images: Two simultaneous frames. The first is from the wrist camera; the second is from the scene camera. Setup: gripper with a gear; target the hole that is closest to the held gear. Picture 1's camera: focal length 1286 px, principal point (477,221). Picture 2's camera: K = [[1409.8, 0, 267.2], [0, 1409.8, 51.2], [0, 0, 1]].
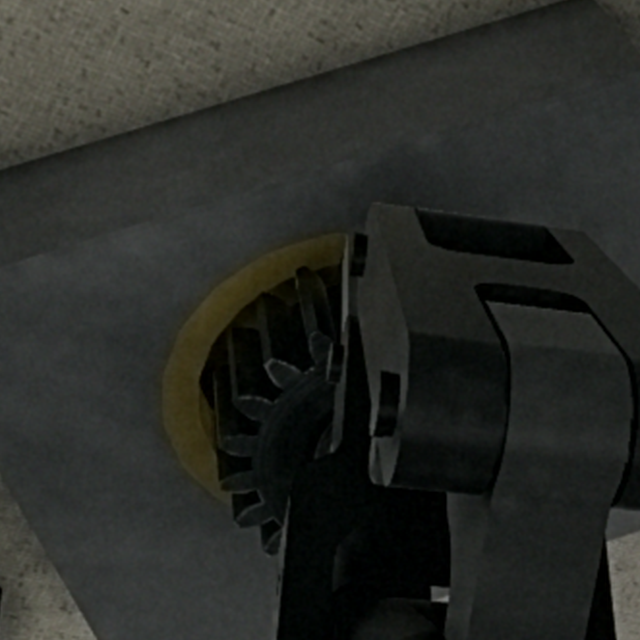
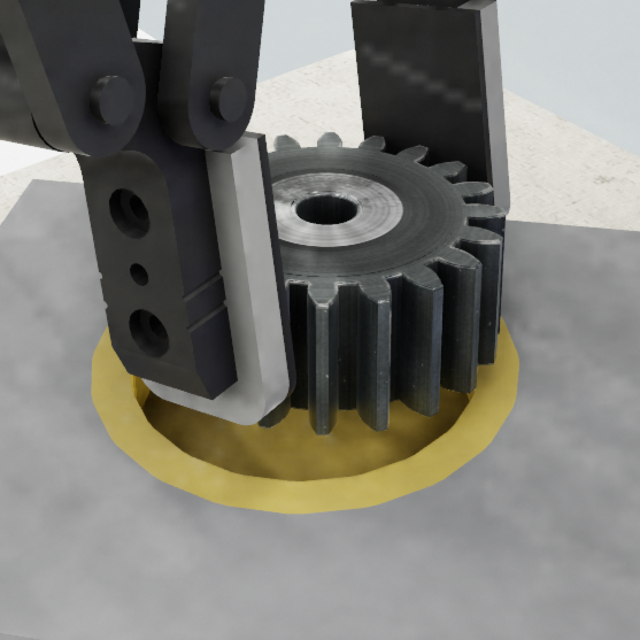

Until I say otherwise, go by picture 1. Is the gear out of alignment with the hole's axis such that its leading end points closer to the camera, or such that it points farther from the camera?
Farther
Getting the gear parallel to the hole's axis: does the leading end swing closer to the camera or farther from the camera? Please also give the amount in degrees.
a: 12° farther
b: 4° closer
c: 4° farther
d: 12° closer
b
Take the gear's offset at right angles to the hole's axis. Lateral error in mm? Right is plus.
3 mm
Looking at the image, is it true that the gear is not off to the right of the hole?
No
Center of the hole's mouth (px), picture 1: (351,389)
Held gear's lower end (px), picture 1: (366,382)
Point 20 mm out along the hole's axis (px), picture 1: (369,467)
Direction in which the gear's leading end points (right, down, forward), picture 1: [-0.22, -0.44, 0.87]
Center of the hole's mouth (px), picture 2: (303,357)
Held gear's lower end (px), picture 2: (326,328)
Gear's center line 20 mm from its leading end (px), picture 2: (326,208)
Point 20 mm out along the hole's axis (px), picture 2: (300,243)
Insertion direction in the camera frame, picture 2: [0.04, 0.90, 0.44]
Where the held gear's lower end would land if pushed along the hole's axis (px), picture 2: (327,346)
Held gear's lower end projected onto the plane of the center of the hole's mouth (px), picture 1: (363,370)
